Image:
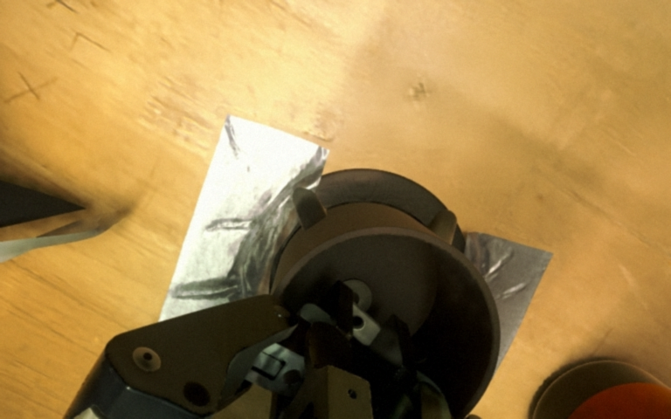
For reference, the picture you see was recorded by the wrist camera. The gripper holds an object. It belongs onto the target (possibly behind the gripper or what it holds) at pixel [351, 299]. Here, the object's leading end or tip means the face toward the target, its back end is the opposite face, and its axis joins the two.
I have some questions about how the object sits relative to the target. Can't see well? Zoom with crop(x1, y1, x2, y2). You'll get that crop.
crop(300, 240, 410, 350)
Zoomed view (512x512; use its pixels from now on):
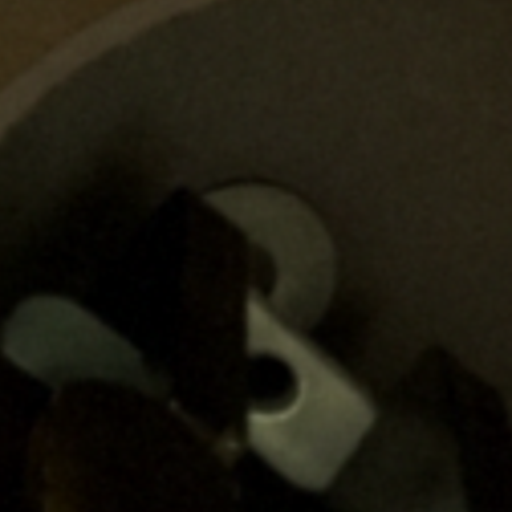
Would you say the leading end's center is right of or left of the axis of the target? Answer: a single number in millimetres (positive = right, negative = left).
0.0
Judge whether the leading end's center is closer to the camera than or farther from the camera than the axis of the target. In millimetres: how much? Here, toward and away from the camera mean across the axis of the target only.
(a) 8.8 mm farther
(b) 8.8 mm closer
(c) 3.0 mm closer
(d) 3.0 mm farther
c
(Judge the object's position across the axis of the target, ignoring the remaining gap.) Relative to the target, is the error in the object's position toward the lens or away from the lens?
Toward the lens
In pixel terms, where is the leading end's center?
(262, 370)
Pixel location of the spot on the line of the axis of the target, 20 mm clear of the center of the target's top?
(260, 359)
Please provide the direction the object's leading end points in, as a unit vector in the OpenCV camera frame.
[-0.05, -0.18, 0.98]
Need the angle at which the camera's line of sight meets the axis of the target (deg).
22.2°
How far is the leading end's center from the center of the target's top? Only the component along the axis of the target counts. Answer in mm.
28.8 mm
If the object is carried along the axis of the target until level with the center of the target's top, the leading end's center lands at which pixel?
(235, 248)
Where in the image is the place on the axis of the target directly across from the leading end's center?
(269, 402)
